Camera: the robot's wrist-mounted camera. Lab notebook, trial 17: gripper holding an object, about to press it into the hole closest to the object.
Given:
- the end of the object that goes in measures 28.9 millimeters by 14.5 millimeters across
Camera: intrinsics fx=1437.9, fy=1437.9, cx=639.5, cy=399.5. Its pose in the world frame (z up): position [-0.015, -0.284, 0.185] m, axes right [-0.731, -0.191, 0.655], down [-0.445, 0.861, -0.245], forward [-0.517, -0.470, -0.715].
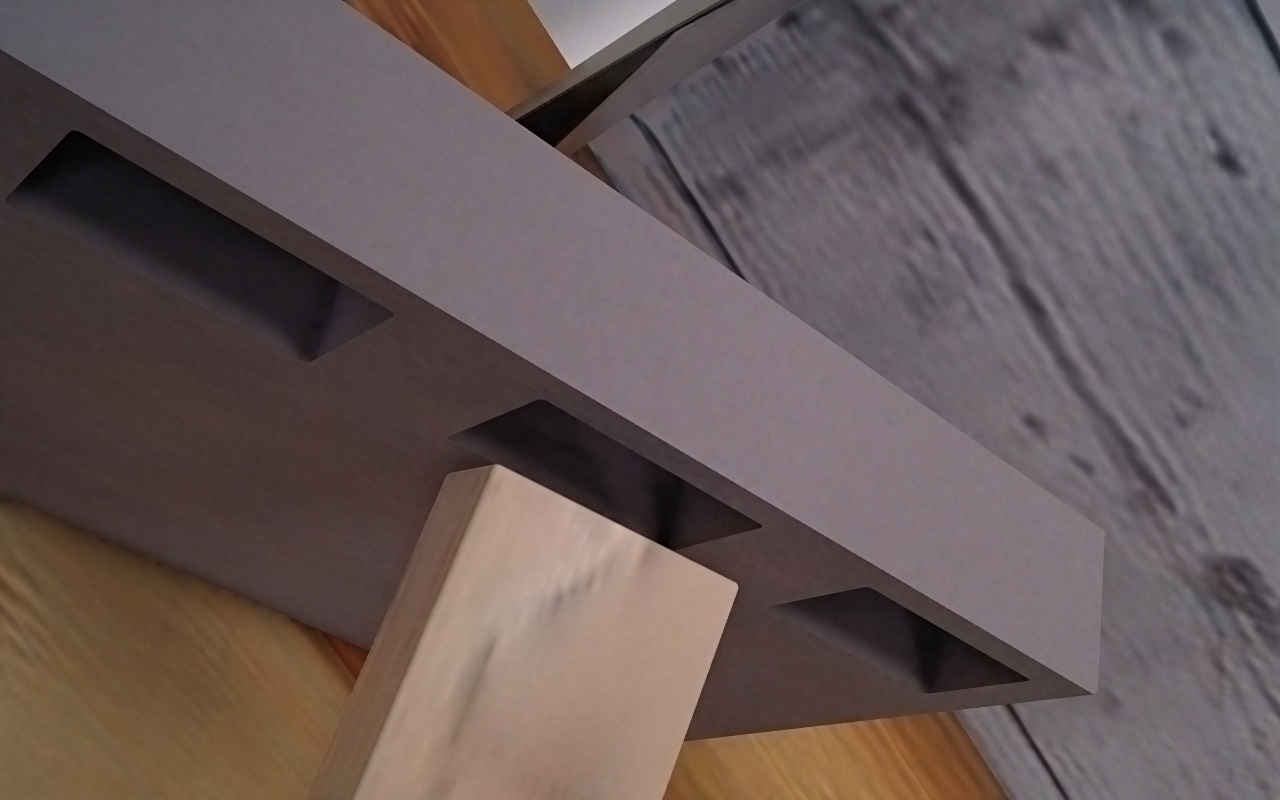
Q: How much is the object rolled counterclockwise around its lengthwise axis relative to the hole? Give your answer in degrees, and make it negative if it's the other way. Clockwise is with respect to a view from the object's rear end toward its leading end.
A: 10.2
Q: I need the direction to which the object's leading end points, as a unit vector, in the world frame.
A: [-0.01, -0.97, 0.24]
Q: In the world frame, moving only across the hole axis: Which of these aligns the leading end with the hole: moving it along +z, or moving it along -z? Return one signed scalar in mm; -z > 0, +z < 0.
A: 1
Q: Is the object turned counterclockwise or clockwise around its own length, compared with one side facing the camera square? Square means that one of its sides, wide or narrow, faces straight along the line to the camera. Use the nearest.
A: Clockwise
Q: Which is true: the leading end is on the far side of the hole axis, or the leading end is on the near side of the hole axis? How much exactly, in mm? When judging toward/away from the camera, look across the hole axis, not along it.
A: Near side, 2 mm
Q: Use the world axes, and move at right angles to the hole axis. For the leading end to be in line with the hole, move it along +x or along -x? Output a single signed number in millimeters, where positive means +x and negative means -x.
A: -1
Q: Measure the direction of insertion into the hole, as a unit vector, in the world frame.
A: [0.00, -1.00, 0.00]
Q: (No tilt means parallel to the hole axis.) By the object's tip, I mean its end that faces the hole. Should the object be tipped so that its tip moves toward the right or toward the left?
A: Its tip should move toward the left.
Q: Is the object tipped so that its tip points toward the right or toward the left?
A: Its tip points toward the right.
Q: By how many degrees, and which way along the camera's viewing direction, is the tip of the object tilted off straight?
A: 11.2° toward the camera
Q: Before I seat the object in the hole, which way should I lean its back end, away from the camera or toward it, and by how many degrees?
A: Toward the camera, by 11.2 degrees.
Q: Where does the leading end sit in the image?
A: (593, 526)
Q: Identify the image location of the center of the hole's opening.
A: (607, 482)
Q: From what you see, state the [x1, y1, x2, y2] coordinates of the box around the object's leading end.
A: [446, 460, 742, 583]
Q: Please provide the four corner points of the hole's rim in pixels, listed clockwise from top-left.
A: (445, 437), (541, 398), (765, 526), (662, 553)
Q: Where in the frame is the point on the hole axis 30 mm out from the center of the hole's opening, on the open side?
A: (543, 763)
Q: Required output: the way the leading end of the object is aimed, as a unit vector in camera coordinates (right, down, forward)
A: [0.36, -0.89, 0.29]
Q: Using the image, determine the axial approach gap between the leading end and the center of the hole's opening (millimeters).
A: 6 mm
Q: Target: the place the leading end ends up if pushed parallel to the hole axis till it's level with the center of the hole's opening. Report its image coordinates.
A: (605, 474)
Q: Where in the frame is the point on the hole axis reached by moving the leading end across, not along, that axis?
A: (595, 534)
